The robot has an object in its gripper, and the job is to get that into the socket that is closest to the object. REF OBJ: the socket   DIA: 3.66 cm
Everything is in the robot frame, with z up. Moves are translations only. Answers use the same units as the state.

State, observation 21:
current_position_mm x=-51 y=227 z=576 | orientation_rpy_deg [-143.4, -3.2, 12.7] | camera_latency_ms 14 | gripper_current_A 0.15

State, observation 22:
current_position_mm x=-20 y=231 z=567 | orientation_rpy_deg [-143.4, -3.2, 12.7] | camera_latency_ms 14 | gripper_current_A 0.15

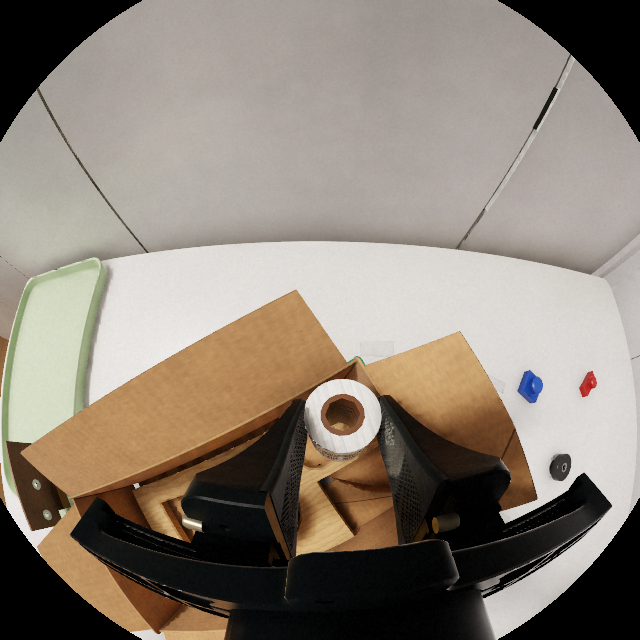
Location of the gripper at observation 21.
x=-51 y=227 z=576
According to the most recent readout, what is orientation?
[-143.4, -3.2, 12.7]
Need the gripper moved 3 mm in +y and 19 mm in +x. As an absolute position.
x=-1 y=234 z=567
